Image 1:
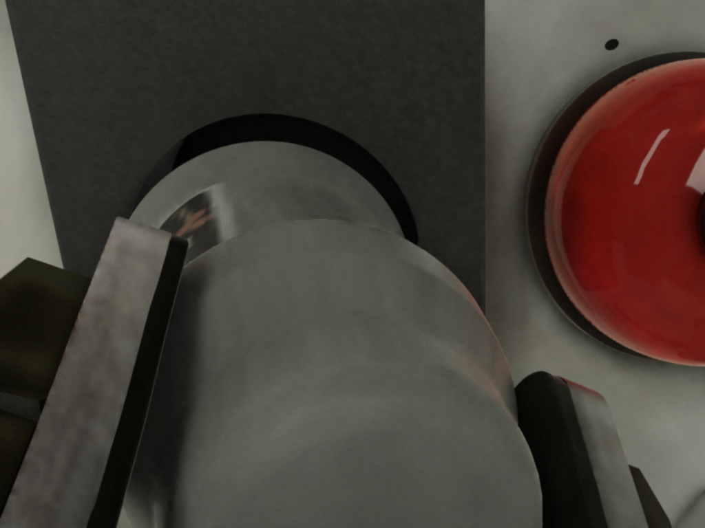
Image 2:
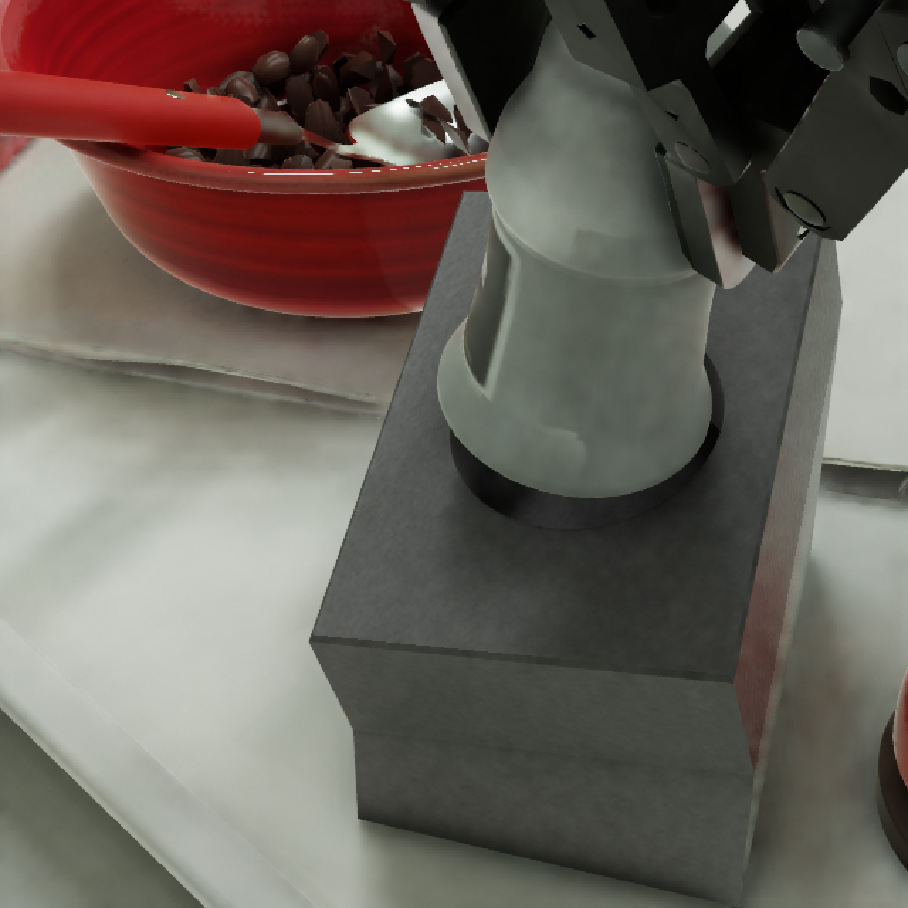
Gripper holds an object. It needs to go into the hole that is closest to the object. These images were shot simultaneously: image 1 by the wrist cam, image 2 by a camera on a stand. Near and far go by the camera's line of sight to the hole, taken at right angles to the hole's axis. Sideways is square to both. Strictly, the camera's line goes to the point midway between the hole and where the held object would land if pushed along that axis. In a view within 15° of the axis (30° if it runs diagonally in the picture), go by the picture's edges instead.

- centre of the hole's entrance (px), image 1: (273, 257)
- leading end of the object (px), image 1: (264, 289)
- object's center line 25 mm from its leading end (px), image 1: (286, 345)
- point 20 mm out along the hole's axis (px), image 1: (247, 316)
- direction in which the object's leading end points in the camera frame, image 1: [-0.20, -0.24, 0.95]
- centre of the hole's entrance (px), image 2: (585, 416)
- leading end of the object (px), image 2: (573, 397)
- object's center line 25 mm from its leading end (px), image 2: (597, 283)
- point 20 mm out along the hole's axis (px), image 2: (563, 335)
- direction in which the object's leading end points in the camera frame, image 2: [-0.10, 0.67, 0.73]
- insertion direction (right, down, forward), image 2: [0.22, 0.62, 0.76]
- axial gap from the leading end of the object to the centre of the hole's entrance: 7.3 mm
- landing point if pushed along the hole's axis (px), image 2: (581, 425)
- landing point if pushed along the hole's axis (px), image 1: (273, 269)
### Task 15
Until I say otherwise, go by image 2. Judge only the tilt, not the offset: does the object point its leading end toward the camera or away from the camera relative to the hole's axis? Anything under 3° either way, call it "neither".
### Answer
neither
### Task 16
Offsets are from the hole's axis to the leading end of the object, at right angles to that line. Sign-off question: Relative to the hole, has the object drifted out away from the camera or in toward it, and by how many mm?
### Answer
In toward the camera, 1.7 mm
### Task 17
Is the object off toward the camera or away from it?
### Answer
toward
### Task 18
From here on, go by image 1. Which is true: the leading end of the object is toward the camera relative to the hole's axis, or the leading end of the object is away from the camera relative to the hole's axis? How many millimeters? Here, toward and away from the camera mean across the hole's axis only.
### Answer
away, 1.9 mm
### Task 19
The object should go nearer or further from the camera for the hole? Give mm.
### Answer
Nearer, 1.9 mm.
